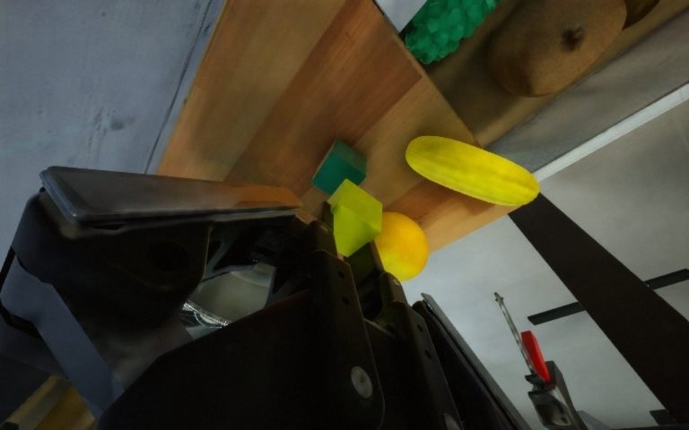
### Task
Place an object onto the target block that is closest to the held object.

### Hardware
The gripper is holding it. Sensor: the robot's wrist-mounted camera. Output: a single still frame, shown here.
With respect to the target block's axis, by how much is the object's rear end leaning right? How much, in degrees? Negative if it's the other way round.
-3.1

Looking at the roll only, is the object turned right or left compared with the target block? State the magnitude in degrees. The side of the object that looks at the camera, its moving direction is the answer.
right, 1.2°

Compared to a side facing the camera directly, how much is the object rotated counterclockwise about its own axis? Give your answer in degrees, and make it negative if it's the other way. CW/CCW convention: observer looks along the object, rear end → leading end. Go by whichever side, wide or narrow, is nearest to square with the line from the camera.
-25.0

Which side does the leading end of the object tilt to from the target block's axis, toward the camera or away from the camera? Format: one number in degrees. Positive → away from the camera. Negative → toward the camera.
0.7

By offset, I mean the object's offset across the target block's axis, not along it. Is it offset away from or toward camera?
Away

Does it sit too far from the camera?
Yes.

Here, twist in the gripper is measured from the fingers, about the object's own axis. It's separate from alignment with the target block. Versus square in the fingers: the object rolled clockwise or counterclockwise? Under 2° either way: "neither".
counterclockwise
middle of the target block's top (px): (337, 180)
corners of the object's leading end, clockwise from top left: (346, 177), (383, 203), (356, 229), (321, 207)
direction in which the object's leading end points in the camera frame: [0.15, -0.58, 0.80]
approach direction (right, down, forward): [0.10, -0.60, 0.79]
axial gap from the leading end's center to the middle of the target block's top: 18.2 mm
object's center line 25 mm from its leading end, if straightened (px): (348, 230)
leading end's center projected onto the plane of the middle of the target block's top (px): (353, 191)
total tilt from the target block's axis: 3.1°
